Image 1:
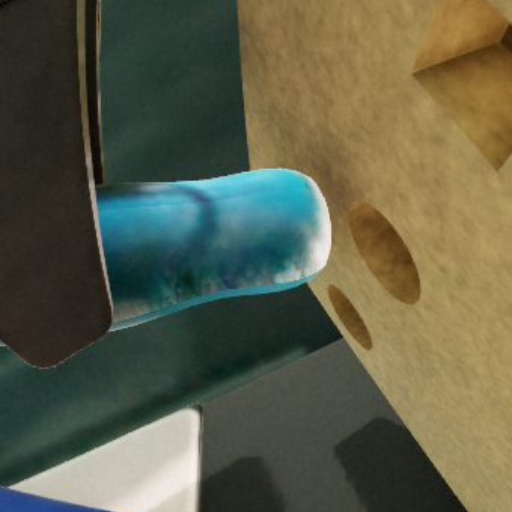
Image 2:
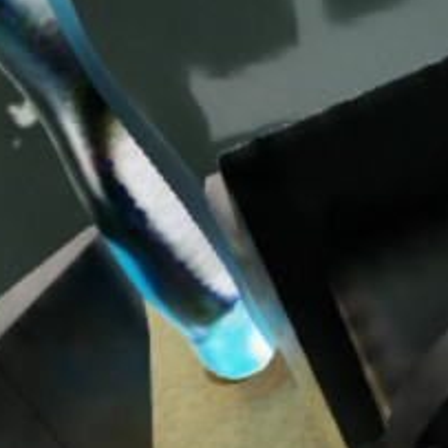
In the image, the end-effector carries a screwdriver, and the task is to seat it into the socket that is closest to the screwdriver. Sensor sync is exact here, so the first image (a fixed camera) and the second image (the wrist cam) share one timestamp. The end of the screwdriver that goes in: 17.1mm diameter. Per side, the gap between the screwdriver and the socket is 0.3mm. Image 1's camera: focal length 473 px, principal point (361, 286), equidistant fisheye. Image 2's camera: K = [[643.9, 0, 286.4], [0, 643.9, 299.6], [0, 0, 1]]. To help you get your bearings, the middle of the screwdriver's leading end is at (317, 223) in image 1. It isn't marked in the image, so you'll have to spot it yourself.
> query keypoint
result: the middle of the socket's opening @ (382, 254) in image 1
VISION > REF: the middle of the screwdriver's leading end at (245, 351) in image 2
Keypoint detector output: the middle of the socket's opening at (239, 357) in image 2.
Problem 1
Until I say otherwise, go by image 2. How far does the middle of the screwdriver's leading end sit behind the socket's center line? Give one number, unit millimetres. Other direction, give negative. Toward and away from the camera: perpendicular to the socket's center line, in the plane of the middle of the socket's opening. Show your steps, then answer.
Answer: Image 2: leading end at (245, 351), socket at (239, 357)
Image 1: leading end at (317, 223), socket at (382, 254)
Let g be the gap along the axis, d the offset away from image 2's camera, and s the offset to the right in image 2
s ≈ 1.7 mm
In image 2 it looks 0.7 mm out along the axis: 0.84 g + 0.54 d = 0.7
In image 1 it looks -8.8 mm across the axis (down is positive): 0.96 d - 0.27 s = -8.8
Solving: g = 6.4 mm, d = -8.7 mm
=> -8.7
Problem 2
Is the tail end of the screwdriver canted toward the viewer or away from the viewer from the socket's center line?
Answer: toward
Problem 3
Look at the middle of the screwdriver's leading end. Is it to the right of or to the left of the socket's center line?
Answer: right
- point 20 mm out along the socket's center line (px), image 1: (268, 324)
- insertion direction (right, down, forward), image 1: [0.81, -0.51, 0.30]
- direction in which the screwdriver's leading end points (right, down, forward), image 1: [0.88, -0.18, 0.44]
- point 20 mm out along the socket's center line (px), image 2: (203, 287)
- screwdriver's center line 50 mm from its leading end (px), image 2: (136, 186)
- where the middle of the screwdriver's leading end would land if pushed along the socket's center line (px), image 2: (256, 373)
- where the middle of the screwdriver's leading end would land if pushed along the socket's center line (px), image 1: (353, 203)
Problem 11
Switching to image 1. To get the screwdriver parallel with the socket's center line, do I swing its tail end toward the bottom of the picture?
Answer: yes
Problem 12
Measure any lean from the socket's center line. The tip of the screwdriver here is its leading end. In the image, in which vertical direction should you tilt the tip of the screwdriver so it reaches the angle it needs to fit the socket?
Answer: Up
